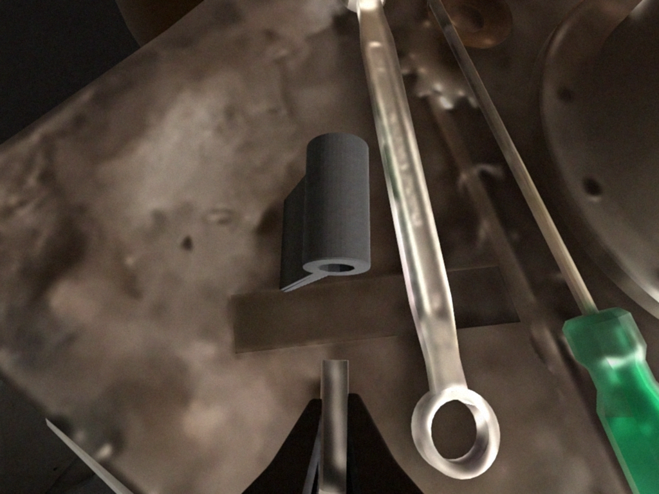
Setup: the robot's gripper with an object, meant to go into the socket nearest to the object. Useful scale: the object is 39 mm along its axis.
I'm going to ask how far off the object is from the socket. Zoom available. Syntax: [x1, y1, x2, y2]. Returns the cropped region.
[210, 224, 480, 494]
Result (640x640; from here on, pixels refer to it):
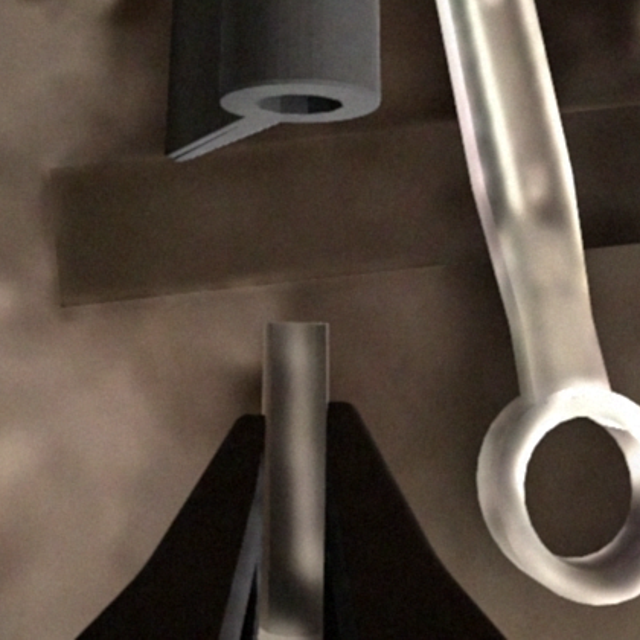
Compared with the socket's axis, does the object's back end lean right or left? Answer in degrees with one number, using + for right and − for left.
+0.1
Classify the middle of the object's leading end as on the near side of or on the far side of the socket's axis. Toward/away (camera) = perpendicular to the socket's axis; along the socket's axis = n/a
far side
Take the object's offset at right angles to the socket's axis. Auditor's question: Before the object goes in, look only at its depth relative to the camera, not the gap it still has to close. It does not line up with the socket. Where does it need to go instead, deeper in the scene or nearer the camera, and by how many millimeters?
Nearer the camera, 1.7 mm
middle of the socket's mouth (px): [299, 104]
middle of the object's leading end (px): [296, 322]
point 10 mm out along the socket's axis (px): [298, 181]
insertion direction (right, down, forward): [0.01, -0.96, 0.29]
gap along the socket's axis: 27.2 mm
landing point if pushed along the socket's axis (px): [298, 107]
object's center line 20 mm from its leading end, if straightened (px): [294, 501]
